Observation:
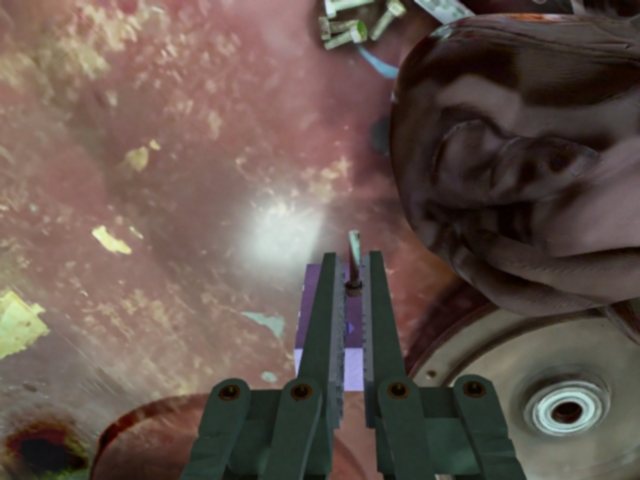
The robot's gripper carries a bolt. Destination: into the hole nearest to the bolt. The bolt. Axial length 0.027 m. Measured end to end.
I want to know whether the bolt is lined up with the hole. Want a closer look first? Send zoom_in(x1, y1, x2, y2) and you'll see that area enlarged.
zoom_in(260, 200, 430, 370)
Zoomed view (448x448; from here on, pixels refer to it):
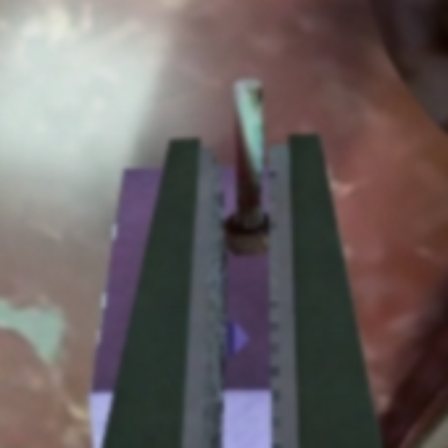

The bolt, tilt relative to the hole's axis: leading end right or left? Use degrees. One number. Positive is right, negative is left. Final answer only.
0

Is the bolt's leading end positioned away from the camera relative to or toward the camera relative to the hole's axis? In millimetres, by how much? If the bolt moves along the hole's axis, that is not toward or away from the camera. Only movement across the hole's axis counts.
toward, 2 mm

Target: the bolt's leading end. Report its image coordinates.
(249,244)

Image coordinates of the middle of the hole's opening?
(217,338)

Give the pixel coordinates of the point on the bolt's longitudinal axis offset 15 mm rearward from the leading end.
(245,156)

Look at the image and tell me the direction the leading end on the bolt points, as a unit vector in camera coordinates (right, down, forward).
[0.06, 0.91, 0.40]

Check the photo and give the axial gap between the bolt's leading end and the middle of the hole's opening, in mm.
19 mm

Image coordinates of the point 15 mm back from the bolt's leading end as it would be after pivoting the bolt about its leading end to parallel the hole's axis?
(246,159)

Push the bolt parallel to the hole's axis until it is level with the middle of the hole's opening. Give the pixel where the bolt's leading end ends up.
(252,346)

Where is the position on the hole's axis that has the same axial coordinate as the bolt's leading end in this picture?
(212,237)

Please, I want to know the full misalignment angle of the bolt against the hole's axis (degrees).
4°
